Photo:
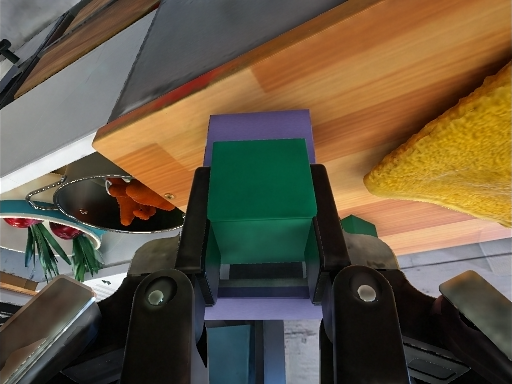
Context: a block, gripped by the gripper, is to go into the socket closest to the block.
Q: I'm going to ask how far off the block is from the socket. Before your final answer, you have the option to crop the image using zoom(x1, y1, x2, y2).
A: zoom(160, 140, 350, 330)
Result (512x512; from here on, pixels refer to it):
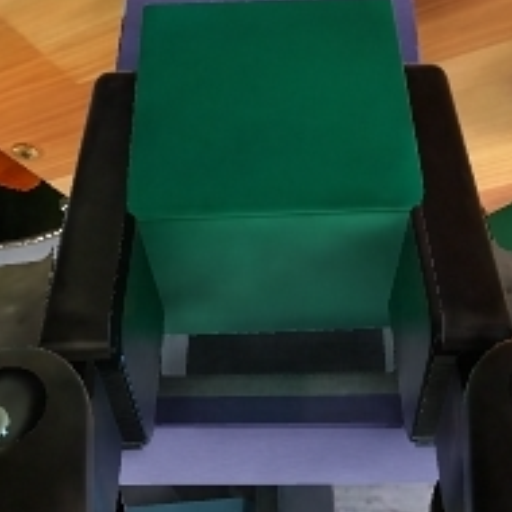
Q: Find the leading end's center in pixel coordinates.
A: (275, 230)
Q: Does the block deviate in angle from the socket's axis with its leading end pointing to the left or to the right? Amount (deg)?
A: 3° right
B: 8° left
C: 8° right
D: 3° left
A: D
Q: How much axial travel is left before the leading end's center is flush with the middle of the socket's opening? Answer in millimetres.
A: 4.2 mm
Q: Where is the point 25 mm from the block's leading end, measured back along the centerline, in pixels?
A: (271, 118)
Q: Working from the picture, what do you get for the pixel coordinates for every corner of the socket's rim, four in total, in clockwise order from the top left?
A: (176, 177), (378, 170), (395, 372), (160, 375)
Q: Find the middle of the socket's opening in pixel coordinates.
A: (276, 266)
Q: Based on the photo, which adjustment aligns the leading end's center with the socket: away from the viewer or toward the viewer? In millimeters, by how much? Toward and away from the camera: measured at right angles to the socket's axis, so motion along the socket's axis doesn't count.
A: Toward, 3.2 mm
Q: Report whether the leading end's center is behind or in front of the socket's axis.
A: Behind
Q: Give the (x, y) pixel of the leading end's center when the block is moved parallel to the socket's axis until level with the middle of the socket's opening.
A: (277, 245)
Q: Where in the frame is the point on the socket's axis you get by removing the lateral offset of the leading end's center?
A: (274, 252)
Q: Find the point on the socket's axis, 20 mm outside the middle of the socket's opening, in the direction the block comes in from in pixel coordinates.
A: (264, 192)
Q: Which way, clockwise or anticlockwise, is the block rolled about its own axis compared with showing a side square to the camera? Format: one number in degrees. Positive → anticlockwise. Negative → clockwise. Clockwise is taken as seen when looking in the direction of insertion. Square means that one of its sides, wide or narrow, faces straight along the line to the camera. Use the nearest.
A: 0
